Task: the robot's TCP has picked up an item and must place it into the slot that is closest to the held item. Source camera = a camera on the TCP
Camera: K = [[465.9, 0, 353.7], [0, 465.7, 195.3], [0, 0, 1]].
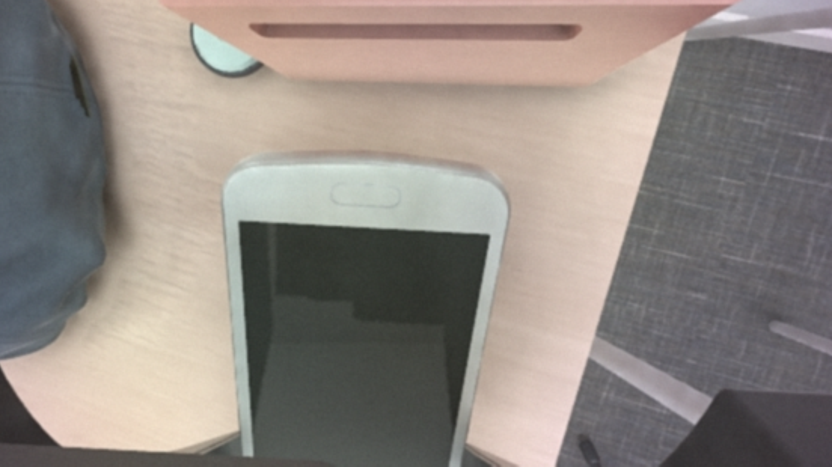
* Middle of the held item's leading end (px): (368, 153)
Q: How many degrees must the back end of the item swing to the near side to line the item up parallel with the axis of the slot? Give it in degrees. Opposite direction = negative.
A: 19
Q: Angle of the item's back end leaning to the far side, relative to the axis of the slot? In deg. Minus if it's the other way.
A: 19
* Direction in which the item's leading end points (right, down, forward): [0.04, -0.92, -0.40]
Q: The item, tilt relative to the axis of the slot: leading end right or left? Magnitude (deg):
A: 0°
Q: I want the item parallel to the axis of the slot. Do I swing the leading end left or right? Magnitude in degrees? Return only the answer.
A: 0°
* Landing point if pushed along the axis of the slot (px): (375, 31)
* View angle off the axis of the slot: 75°
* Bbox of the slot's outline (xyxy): [248, 23, 582, 40]
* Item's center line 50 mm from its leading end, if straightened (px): (355, 368)
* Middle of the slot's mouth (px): (406, 32)
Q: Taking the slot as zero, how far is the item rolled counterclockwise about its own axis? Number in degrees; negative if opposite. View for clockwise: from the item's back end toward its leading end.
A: -10
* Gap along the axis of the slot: 26.9 mm
